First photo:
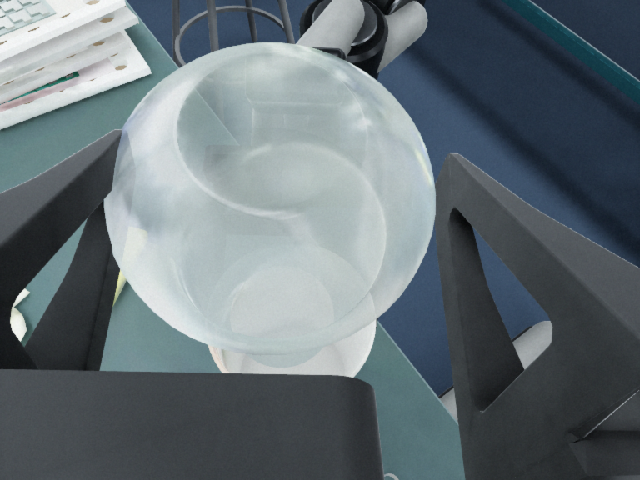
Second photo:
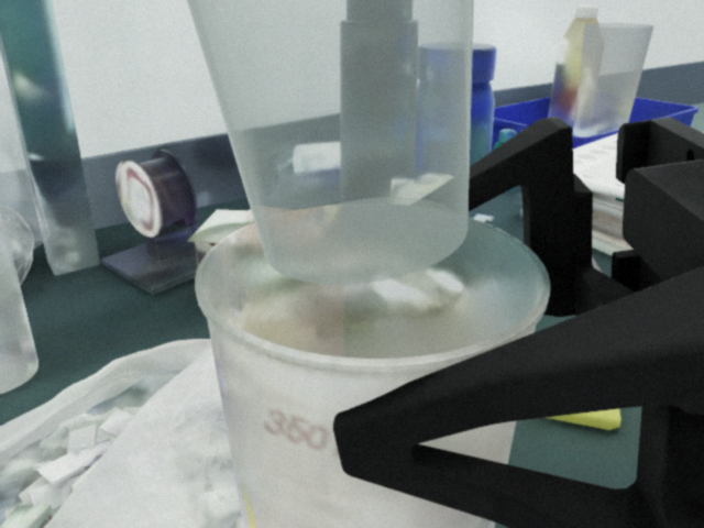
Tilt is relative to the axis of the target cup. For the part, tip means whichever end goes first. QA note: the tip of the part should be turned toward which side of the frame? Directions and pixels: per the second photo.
Left

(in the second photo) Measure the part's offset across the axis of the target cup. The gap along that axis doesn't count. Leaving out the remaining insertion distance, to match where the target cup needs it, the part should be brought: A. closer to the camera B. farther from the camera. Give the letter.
A

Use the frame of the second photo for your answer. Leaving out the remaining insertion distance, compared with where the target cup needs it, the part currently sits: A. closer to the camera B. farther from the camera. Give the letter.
B

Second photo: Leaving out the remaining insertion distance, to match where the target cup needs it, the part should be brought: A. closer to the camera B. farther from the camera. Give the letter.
A

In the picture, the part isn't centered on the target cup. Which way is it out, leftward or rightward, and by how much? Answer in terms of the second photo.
Leftward, 1.8 mm

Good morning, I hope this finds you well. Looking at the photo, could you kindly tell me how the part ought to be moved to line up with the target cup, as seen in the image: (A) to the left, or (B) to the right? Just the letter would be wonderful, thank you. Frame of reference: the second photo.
B

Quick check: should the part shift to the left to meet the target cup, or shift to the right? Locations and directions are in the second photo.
It should shift to the right.
